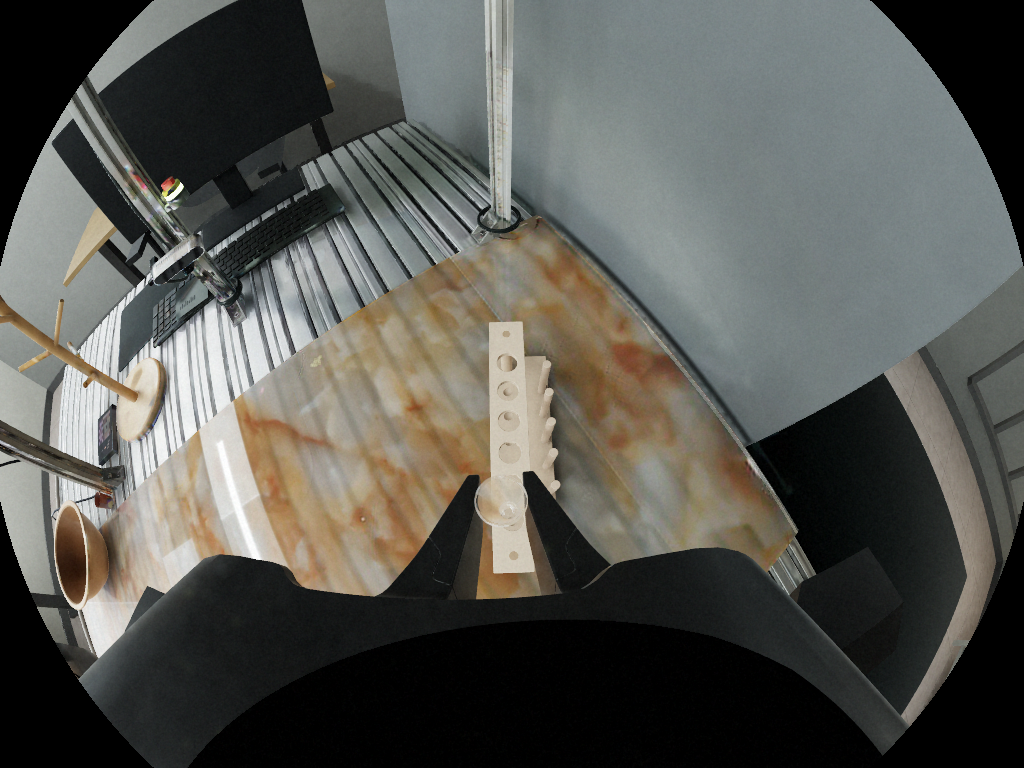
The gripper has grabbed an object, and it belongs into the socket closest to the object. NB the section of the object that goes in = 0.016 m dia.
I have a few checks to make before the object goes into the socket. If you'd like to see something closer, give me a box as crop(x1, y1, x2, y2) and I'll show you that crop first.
crop(470, 470, 570, 570)
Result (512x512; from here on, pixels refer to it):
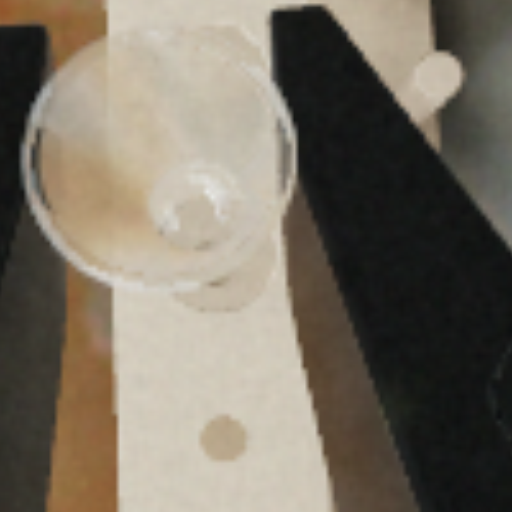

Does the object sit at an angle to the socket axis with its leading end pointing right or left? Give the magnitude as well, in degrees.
1° right

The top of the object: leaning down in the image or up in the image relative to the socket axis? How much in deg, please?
2° down

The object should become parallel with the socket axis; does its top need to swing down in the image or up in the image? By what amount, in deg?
2° up

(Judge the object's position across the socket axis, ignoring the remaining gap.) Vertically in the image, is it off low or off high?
High

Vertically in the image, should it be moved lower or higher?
Lower

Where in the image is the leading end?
(197, 207)

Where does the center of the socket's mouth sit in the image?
(217, 252)

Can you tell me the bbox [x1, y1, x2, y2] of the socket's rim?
[156, 193, 277, 311]

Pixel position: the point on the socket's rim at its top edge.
(217, 193)

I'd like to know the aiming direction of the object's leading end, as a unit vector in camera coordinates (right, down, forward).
[0.00, 0.36, 0.93]

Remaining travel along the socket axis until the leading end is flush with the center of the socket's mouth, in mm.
Can't tell exactly when looking along the axis: roughly 9 to 41 mm. A side view would settle it.

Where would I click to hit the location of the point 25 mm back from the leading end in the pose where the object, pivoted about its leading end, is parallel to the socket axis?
(196, 197)

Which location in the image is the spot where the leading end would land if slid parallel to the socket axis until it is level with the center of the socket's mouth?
(197, 213)
